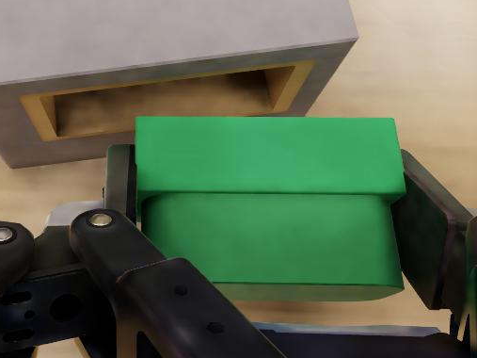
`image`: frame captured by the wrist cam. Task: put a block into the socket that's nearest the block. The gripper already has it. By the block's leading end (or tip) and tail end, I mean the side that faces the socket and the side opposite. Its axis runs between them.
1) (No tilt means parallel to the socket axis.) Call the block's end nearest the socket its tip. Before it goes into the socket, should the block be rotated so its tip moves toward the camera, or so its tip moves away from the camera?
It should be rotated so its tip moves toward the camera.
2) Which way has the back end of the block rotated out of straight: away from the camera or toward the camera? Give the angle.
Toward the camera, 5°
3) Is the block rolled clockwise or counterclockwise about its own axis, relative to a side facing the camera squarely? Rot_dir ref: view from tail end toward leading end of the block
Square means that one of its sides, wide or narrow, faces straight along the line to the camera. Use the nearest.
clockwise
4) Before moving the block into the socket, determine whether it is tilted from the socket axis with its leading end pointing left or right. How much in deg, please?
right, 7°
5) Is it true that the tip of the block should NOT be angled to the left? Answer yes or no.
no
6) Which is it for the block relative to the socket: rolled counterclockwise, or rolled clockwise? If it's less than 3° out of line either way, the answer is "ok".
ok
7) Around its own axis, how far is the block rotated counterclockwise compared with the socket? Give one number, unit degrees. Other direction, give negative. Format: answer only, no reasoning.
-1
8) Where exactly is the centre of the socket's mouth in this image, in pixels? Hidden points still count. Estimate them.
[165, 104]
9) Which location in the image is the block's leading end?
[253, 139]
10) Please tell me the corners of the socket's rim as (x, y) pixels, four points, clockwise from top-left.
[38, 97], [296, 65], [272, 110], [57, 137]
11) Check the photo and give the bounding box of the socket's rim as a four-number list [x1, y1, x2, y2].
[38, 65, 296, 137]
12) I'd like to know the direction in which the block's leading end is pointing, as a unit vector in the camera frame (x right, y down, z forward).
[0.02, -0.90, 0.44]
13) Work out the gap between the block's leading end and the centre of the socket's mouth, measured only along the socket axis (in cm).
1.27 cm
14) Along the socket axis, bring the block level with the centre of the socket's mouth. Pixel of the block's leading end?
[244, 95]
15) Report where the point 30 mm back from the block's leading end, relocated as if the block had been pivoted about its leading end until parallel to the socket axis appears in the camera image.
[277, 254]
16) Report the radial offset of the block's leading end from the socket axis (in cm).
2.18 cm
